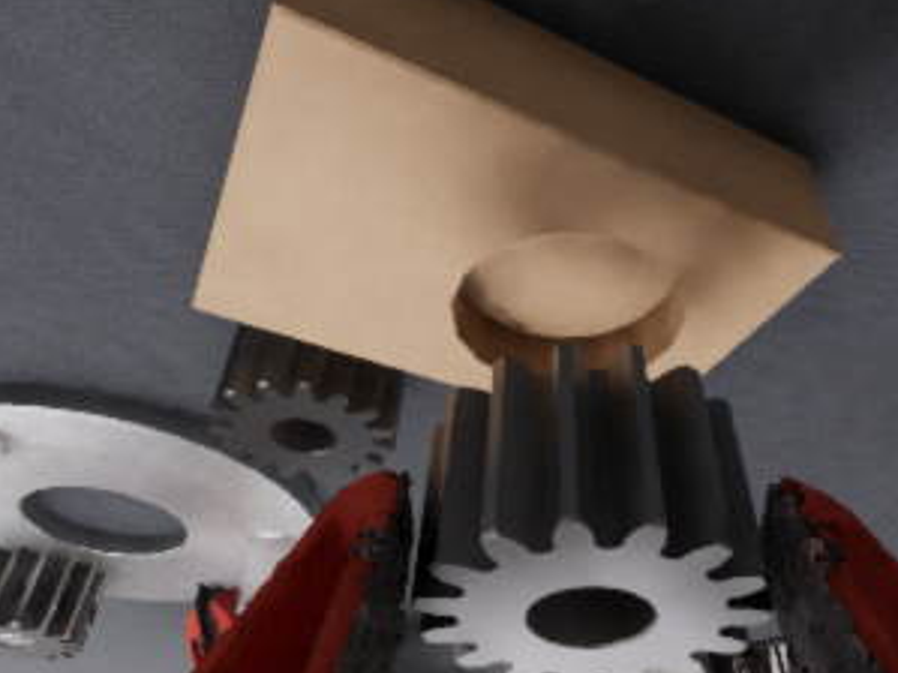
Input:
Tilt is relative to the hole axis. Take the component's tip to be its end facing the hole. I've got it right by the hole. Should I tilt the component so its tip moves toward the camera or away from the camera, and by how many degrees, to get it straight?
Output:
Tip toward the camera, 6°
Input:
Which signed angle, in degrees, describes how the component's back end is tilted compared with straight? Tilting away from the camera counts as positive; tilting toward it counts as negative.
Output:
-6°
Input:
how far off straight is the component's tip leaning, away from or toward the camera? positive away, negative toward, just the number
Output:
+6°
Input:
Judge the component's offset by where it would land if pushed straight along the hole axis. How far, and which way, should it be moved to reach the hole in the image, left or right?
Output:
2 mm left
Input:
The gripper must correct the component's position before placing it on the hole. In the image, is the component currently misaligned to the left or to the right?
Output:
To the right
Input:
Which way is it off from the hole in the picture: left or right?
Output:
Right
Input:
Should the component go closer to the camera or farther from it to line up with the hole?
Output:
Farther
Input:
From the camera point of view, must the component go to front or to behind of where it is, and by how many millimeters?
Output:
To behind, 15 mm
